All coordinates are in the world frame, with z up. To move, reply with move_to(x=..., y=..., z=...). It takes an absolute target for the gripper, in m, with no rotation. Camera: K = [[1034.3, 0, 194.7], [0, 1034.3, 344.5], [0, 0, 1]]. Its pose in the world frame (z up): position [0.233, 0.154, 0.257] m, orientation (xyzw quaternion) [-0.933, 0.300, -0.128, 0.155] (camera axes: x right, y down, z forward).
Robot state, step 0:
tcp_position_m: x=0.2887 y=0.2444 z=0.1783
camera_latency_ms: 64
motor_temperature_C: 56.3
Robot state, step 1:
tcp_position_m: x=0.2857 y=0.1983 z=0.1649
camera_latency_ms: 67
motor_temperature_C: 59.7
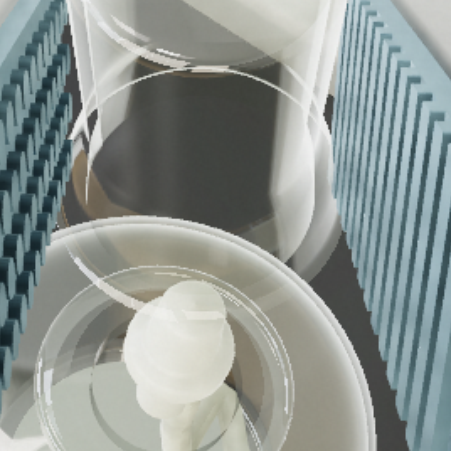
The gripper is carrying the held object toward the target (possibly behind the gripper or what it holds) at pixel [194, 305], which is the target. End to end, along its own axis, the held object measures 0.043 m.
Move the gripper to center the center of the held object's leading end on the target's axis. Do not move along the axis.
move_to(x=0.2891, y=0.1958, z=0.1649)
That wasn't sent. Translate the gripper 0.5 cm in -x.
move_to(x=0.2807, y=0.1983, z=0.1649)
